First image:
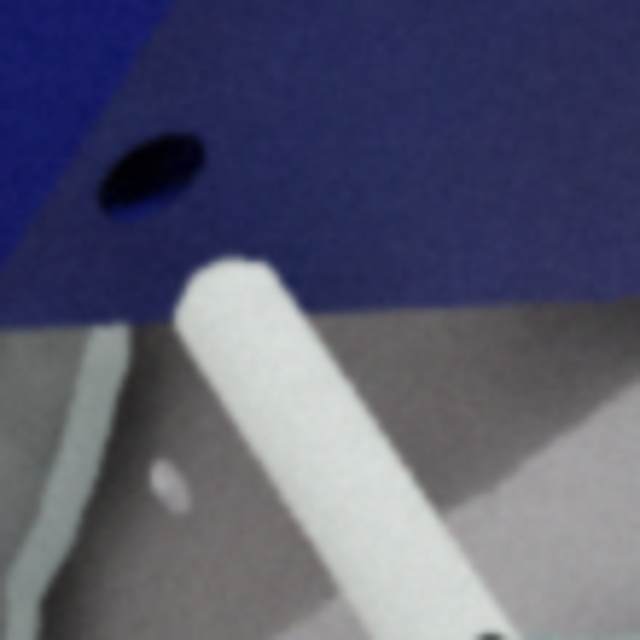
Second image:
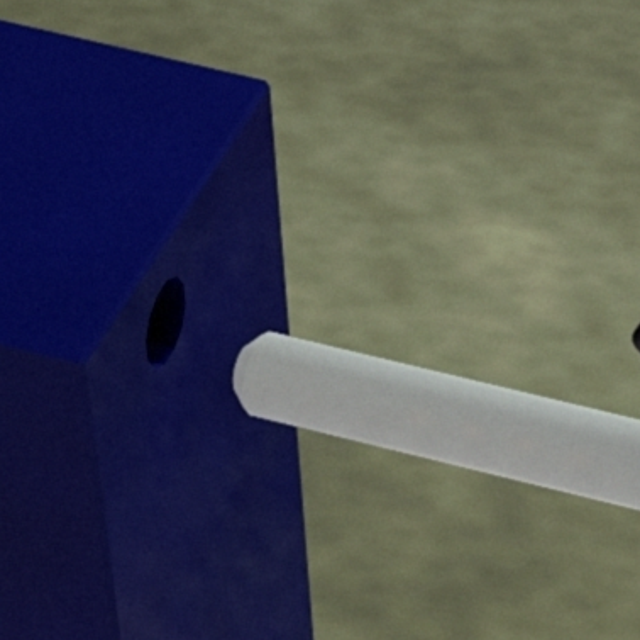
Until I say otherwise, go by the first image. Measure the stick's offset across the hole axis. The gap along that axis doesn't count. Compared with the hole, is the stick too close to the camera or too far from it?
Too far
